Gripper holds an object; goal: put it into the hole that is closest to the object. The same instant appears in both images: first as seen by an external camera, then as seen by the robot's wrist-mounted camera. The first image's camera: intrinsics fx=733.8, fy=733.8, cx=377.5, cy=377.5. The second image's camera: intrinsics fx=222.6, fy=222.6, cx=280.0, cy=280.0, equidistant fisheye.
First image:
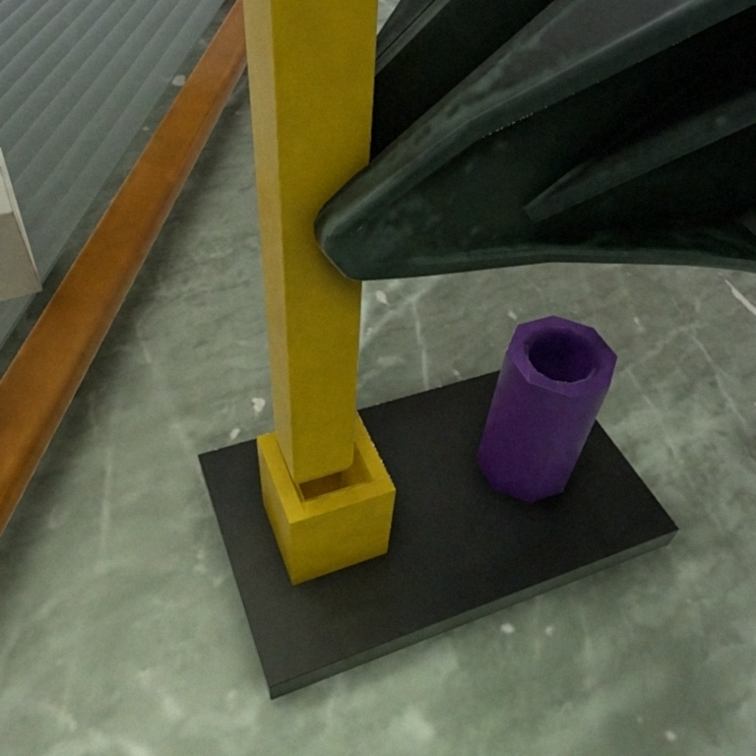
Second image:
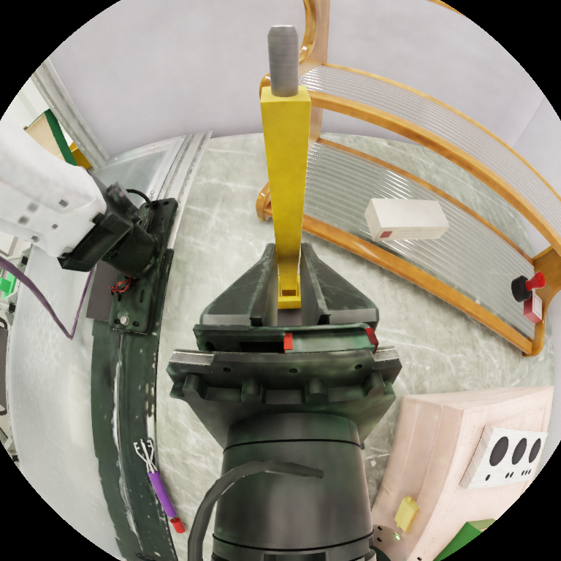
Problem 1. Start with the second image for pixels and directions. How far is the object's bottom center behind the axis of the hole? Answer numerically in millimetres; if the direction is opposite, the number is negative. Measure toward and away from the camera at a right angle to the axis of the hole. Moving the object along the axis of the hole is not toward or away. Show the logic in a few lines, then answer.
The second image: bottom at (288, 283), hole at (288, 287)
The first image: bottom at (313, 456), hole at (324, 462)
Let g be the gap along the axis, d the offset away from the second image's camera, and s the offset to the right in the second image
s ≈ -0.6 mm
In the second image it looks 4.2 mm out along the axis: 0.31 g + 0.95 d = 4.2
In the first image it looks 1.2 mm out along the axis: 0.58 g - 0.28 d + 0.77 s = 1.2
Solving: g = 4.3 mm, d = 3.0 mm
Final answer: 3.0
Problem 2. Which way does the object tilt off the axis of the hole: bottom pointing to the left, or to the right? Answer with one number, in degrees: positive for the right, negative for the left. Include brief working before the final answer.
Bottom at (288, 283)
50 mm back along its center line: (288, 260)
If it were straight, that would be at (287, 260)
The difference has a component of 0.5 px to the right
At about 1.39 px/mm, that's 0.5 / 1.39 = 0.4 mm
Its upper end leans asin(0.4 / 50) = 0° that way
Final answer: 0
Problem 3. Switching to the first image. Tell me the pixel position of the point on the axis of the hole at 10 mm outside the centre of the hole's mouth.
(324, 436)
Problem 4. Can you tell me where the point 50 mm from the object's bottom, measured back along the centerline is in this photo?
(311, 294)
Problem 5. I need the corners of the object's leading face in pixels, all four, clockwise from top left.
(278, 443), (330, 428), (349, 470), (295, 487)
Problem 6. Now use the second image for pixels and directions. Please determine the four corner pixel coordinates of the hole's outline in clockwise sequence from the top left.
(279, 279), (297, 279), (298, 296), (280, 296)
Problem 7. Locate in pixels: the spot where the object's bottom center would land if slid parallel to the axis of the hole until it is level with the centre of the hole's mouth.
(288, 285)
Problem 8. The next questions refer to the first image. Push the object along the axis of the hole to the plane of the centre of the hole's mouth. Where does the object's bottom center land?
(313, 467)
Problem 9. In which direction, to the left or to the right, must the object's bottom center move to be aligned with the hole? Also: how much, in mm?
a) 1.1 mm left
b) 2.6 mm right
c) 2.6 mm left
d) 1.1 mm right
b
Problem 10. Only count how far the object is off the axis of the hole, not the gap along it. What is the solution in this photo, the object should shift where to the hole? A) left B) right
B
